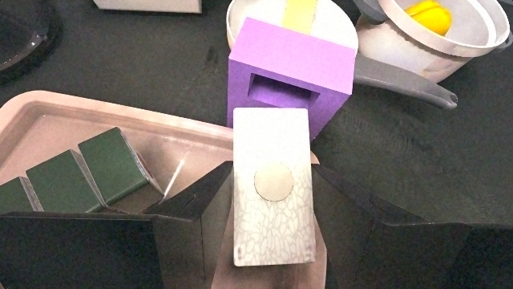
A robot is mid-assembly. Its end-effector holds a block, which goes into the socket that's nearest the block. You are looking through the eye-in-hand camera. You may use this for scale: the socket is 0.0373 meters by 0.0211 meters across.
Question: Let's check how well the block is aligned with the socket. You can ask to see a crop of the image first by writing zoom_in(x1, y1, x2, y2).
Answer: zoom_in(170, 19, 440, 289)
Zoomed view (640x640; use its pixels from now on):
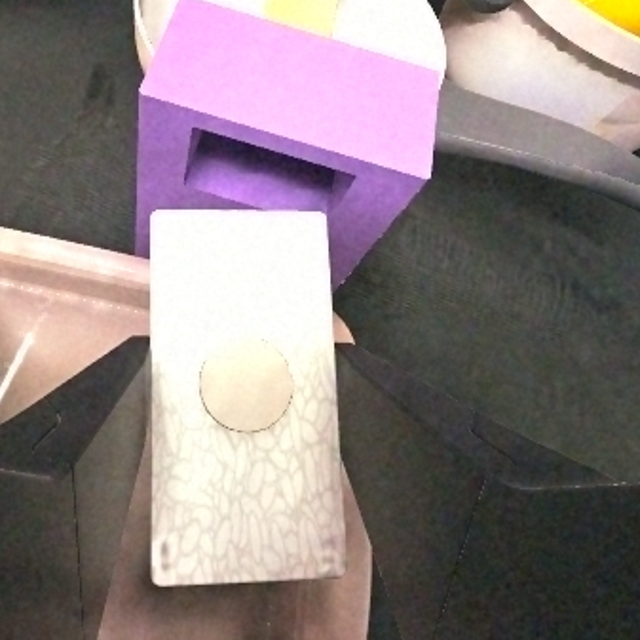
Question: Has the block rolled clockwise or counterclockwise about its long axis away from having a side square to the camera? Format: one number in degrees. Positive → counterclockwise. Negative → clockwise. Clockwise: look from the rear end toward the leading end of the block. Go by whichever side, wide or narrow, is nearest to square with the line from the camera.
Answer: -9
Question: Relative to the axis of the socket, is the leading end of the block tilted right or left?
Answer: Left
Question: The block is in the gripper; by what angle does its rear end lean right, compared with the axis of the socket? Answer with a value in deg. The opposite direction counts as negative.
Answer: 16
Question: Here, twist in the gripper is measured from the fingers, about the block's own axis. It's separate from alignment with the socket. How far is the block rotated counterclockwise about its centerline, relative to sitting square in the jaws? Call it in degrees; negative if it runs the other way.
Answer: -3
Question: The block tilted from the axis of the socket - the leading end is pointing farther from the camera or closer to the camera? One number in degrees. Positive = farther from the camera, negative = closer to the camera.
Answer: -14
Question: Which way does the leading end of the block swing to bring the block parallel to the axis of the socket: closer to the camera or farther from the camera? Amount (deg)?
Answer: Farther, 14 degrees
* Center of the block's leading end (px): (233, 225)
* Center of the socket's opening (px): (263, 180)
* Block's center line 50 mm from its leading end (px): (239, 458)
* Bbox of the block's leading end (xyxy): [151, 207, 326, 240]
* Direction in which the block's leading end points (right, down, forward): [-0.02, -0.98, 0.20]
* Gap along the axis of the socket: 14.2 mm
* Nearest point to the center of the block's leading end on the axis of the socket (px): (250, 230)
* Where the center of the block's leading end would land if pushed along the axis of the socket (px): (247, 176)
